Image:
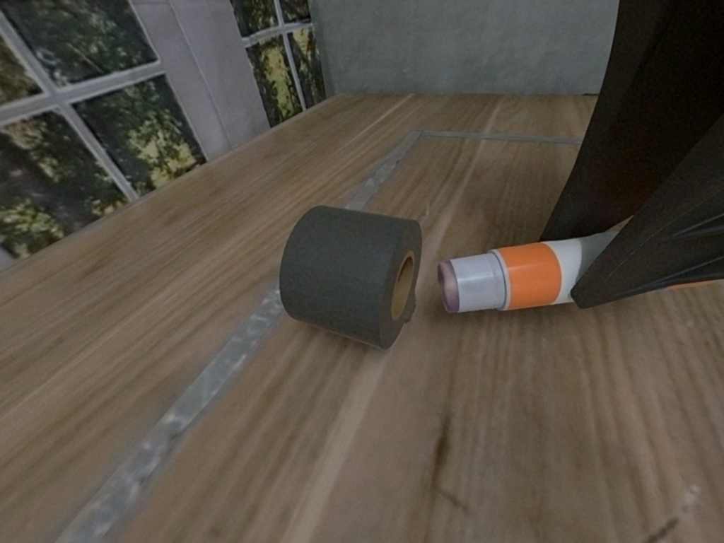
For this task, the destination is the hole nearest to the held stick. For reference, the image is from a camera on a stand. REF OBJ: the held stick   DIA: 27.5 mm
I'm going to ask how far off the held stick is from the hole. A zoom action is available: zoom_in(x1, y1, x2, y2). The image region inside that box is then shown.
zoom_in(360, 170, 640, 450)
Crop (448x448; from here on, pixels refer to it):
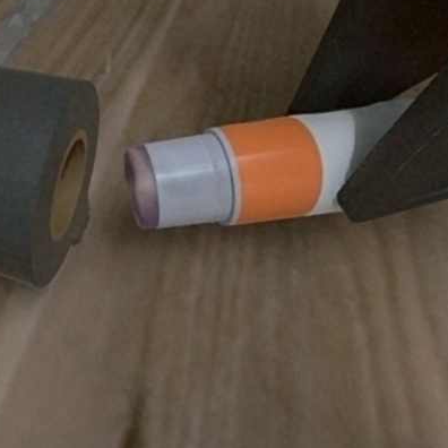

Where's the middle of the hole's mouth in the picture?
(70, 185)

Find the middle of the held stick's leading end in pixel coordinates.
(128, 188)

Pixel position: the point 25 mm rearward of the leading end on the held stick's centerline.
(218, 176)

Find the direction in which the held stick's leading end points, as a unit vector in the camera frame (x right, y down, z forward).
[-0.98, 0.15, 0.12]

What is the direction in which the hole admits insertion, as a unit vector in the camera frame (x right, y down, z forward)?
[-0.91, -0.22, 0.36]

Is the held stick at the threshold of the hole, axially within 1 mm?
no

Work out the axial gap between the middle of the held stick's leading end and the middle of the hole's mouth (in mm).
16 mm

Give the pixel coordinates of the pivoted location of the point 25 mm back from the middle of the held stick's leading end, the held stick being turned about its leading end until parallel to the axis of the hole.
(222, 211)

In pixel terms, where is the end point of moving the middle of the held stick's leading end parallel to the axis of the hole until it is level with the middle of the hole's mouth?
(73, 175)

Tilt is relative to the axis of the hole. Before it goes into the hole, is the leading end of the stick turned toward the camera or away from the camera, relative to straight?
toward

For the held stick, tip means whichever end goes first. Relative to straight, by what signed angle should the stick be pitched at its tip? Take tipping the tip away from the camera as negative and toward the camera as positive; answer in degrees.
-14°

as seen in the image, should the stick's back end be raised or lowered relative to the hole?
it should be lowered.

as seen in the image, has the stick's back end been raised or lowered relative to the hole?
it's been raised.

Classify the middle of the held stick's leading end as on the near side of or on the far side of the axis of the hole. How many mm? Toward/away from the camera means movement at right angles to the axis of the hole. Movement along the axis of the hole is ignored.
far side, 2 mm
